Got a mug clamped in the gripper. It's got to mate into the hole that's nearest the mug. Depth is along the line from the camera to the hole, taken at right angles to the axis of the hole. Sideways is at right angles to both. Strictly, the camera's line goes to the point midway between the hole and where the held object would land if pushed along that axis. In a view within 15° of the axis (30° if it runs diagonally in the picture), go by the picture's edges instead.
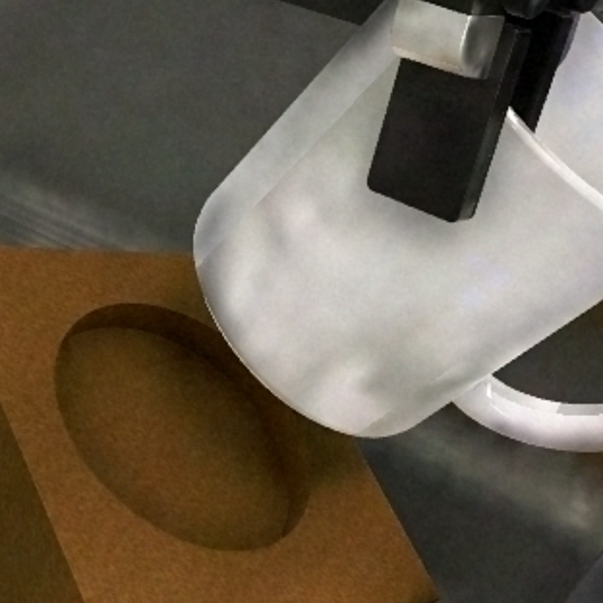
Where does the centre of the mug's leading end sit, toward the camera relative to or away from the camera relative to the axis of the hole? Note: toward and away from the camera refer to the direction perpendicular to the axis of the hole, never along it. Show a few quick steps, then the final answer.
Leading end at (310, 312), hole at (188, 420)
Gap along the axis ≈ 37.7 mm
Pushed straight in, it lands at (230, 397)
Its miss has a component of 45.3 px away from the camera
Scale that way ≈ 2.36 px/mm
Offset = 45.3 / 2.36 = 19.2 mm
Answer: Away
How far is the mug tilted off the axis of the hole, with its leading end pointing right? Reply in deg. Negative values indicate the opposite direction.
-5
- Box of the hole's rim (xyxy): [54, 303, 311, 550]
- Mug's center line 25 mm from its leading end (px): (375, 254)
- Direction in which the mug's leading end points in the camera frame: [-0.57, 0.51, 0.65]
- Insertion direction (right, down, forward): [-0.51, 0.57, 0.64]
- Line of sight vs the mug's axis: 56°
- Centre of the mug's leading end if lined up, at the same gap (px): (269, 332)
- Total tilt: 5°
